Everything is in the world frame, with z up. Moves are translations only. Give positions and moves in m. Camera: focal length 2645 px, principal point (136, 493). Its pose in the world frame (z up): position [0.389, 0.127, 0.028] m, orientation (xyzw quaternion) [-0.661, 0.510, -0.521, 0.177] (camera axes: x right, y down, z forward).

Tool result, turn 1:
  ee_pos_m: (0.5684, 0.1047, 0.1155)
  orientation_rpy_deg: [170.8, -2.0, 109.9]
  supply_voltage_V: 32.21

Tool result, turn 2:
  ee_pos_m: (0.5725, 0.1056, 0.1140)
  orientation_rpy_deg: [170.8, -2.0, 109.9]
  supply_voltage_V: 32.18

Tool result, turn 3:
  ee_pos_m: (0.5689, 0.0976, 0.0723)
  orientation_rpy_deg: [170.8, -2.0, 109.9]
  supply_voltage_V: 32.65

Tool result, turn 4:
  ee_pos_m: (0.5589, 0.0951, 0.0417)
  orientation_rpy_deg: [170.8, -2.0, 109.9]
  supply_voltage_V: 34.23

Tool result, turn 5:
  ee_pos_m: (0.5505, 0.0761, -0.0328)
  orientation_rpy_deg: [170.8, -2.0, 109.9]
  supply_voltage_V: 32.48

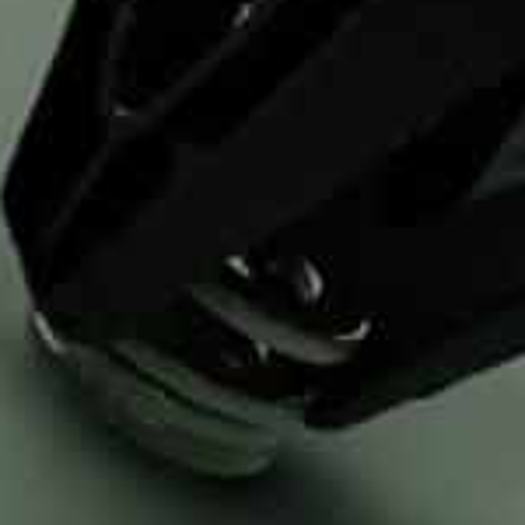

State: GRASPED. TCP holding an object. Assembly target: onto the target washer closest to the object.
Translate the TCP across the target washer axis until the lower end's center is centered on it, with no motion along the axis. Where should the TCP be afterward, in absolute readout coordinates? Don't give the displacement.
(0.5511, 0.0763, -0.0328)
